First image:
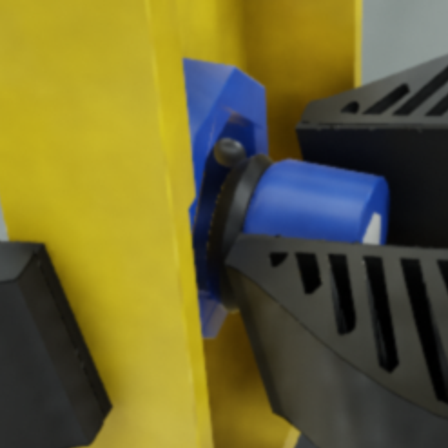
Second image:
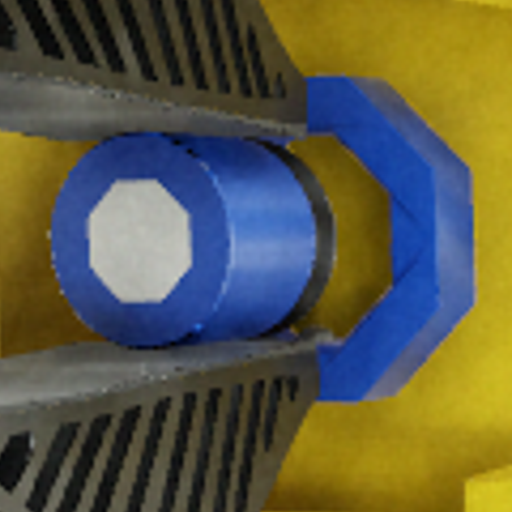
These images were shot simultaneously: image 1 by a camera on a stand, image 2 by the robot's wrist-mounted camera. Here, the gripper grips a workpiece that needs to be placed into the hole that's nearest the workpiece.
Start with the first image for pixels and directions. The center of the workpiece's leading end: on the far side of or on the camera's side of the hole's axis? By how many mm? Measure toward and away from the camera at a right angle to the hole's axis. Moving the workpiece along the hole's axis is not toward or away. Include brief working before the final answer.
The first image: leading end at (230, 230), hole at (225, 209)
The second image: leading end at (262, 237), hole at (292, 239)
Let g be the gap along the axis, d the offset away from the first image's camera, and s the offset downward in the first image
s ≈ 2.7 mm
In the first image it looks 1.2 mm out along the axis: 0.96 g + 0.29 d = 1.2
In the second image it looks -0.4 mm across the axis (down is positive): 0.71 d - 0.71 s = -0.4
Solving: g = 0.6 mm, d = 2.1 mm
Answer: Far side, 2.1 mm
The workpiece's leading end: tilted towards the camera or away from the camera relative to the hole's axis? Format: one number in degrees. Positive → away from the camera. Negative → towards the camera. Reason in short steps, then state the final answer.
Leading end at (230, 230)
10 mm back along its center line: (300, 244)
If it were straight, that would be at (300, 243)
The difference has a component of 0.0 px towards the camera
At about 1.74 px/mm, that's 0.0 / 1.74 = 0.0 mm
Its tail end leans asin(0.0 / 10) = 0° that way
Answer: 0
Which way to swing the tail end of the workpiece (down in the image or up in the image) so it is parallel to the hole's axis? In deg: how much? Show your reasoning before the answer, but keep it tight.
Leading end at (230, 230)
10 mm back along its center line: (300, 244)
If it were straight, that would be at (300, 243)
The difference has a component of 1.4 px down in the image
At about 7.43 px/mm, that's 1.4 / 7.43 = 0.2 mm
Its tail end leans asin(0.2 / 10) = 1° that way, so its leading end points up in the image
Answer: Up, 1°
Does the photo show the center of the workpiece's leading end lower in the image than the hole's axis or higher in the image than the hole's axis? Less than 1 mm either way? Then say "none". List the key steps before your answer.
Leading end at (230, 230), hole at (225, 209)
Gap along the axis ≈ 0.6 mm
Pushed straight in, it lands at (226, 229)
Its miss has a component of 19.6 px down in the image
Scale that way ≈ 7.38 px/mm
Offset = 19.6 / 7.38 = 2.7 mm
Answer: Lower
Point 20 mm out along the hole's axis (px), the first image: (368, 235)
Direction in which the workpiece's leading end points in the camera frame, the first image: [-0.95, -0.21, 0.24]
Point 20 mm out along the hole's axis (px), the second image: (170, 246)
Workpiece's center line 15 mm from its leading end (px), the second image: (169, 240)
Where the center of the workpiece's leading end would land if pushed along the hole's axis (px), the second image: (265, 237)
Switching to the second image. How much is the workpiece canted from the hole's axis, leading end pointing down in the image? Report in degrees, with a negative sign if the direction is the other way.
1
